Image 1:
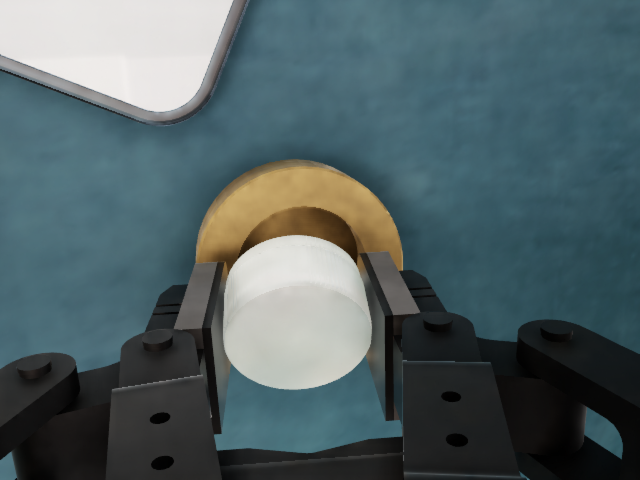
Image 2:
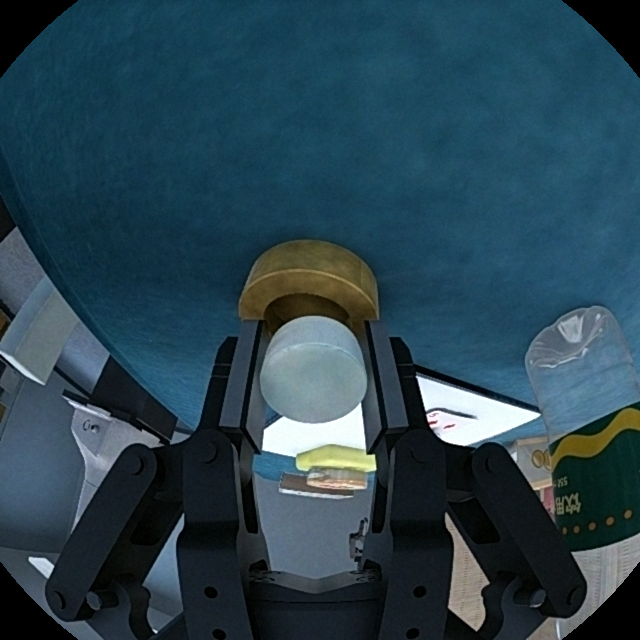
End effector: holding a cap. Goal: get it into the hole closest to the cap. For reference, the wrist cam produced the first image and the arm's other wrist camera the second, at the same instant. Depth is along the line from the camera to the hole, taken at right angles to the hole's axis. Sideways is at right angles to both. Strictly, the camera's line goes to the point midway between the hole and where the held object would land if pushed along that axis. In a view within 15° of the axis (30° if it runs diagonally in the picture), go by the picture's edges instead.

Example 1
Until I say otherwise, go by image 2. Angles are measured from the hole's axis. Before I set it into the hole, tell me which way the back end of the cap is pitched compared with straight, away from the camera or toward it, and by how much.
Toward the camera by 25°
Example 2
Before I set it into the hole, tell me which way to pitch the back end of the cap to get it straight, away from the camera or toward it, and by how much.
Away from the camera by 25°
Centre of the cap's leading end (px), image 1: [293, 288]
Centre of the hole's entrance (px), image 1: [302, 271]
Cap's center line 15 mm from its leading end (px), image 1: [298, 336]
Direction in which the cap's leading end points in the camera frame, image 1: [-0.09, -0.61, 0.79]
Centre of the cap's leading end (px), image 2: [314, 356]
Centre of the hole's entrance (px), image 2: [307, 324]
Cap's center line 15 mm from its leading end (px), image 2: [313, 386]
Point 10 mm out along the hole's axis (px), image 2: [303, 347]
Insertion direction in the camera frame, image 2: [0.10, -0.77, 0.63]
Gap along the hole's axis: 0.0131 m
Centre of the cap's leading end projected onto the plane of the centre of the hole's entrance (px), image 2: [318, 325]
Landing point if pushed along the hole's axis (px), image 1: [286, 272]
